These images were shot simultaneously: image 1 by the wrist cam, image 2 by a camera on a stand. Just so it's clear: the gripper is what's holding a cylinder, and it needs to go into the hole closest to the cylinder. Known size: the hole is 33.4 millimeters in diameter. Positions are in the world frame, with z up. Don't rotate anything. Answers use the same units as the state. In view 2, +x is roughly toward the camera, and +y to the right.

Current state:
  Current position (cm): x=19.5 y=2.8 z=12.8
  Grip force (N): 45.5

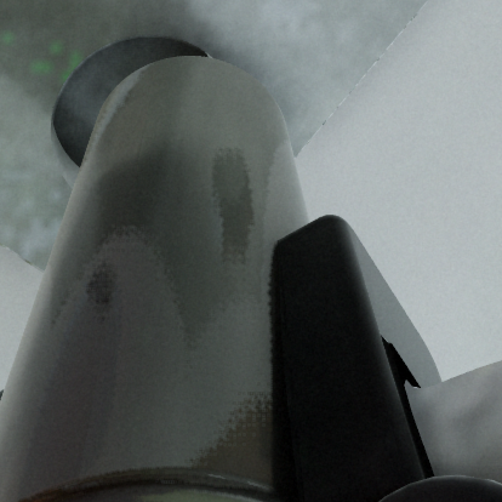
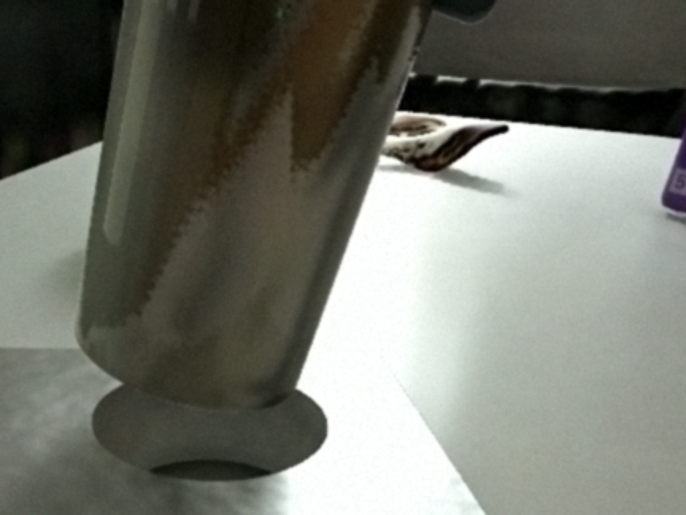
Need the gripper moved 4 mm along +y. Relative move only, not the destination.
x=0.0 y=0.4 z=0.0
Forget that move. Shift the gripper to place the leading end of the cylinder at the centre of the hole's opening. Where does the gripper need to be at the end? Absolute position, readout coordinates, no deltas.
x=20.0 y=3.1 z=12.0
